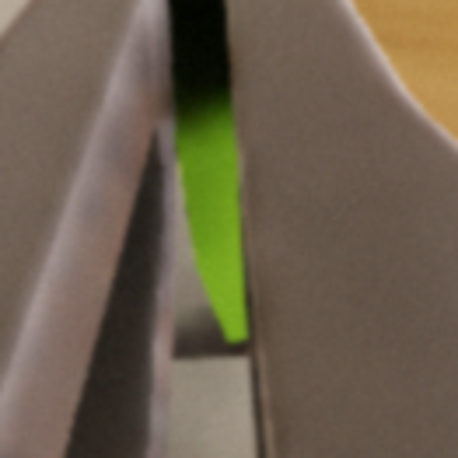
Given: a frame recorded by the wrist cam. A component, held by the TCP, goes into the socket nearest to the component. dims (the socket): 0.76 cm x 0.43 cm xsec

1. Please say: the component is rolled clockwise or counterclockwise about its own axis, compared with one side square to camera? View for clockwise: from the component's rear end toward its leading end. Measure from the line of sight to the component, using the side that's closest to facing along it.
Counterclockwise

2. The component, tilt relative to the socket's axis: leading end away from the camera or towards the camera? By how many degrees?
Towards, 11°

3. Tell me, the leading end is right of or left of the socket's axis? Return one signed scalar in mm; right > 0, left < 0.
+2.6

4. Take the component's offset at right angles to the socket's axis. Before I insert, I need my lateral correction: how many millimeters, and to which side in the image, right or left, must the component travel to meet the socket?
2.6 mm, left

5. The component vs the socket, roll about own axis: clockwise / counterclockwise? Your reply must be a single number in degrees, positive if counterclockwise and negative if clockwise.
+11

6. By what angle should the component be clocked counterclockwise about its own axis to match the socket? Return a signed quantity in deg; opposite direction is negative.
-11

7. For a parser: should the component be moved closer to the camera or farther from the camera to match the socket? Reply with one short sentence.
It should be moved farther from the camera.

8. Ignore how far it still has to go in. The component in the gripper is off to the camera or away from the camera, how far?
To the camera, 2.1 mm.
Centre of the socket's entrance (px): (203, 331)
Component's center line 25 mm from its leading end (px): (200, 39)
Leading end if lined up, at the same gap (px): (199, 310)
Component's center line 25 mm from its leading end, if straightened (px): (203, 90)
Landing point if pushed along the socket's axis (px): (243, 350)
